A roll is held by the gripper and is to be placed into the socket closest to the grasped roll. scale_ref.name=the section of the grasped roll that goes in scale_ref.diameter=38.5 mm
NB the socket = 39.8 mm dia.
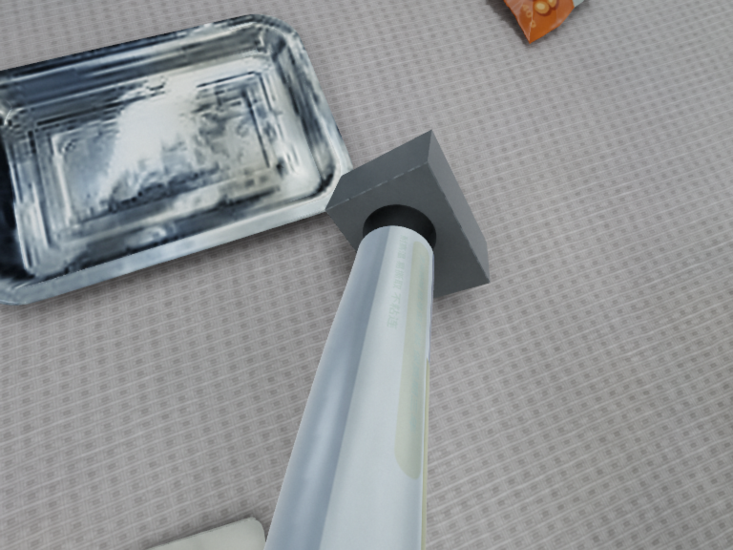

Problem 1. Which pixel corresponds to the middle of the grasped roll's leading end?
[395, 257]

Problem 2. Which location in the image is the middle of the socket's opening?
[398, 236]

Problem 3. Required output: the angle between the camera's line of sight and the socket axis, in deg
37 degrees

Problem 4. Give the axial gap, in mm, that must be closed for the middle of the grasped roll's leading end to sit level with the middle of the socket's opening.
18 mm

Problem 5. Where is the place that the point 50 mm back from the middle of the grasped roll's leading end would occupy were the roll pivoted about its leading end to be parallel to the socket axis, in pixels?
[379, 335]

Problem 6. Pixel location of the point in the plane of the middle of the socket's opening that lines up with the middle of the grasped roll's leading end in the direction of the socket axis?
[399, 236]

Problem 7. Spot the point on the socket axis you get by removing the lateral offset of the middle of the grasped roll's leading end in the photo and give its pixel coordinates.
[394, 257]

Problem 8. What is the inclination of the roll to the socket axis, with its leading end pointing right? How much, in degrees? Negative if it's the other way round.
-1

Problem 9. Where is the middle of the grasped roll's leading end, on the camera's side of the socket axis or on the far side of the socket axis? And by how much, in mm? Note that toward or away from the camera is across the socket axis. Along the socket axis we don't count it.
0 mm

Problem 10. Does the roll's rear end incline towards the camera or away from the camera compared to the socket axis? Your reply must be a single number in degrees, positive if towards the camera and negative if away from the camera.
6

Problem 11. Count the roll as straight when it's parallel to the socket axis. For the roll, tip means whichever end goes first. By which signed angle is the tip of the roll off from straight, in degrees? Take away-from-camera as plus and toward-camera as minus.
+6°

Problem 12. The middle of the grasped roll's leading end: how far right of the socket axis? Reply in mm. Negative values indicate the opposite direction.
0
